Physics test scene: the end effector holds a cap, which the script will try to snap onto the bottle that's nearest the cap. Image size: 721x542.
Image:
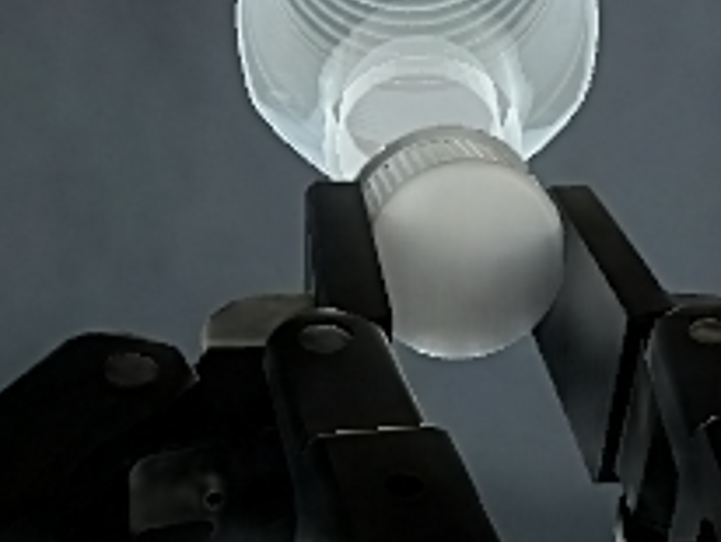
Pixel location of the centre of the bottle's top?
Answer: (419, 149)

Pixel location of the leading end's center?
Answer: (442, 225)

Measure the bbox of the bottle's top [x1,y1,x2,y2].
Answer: [336, 72, 502, 222]

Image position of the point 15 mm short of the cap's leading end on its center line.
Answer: (464, 260)

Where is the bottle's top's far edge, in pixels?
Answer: (421, 222)

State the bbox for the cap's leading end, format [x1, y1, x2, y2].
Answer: [338, 123, 543, 323]

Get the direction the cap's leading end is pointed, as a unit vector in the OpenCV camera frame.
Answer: [-0.04, -0.14, 0.99]

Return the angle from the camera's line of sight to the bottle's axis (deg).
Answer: 26°

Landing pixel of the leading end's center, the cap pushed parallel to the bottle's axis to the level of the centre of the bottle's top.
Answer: (441, 203)

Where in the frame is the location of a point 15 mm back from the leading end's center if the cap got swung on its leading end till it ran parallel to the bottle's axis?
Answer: (444, 286)

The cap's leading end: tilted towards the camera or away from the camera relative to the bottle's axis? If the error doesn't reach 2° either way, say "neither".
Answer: Away

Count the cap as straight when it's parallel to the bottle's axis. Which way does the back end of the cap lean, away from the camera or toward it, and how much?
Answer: Toward the camera, 13 degrees.

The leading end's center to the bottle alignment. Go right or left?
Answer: Left

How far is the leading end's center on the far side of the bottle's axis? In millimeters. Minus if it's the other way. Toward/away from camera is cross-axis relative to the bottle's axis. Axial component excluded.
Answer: +8.2

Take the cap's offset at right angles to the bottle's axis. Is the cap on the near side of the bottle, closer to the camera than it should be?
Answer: No

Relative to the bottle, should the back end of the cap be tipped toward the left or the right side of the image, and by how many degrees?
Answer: Toward the left side, 10 degrees

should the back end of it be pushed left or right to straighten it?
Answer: left
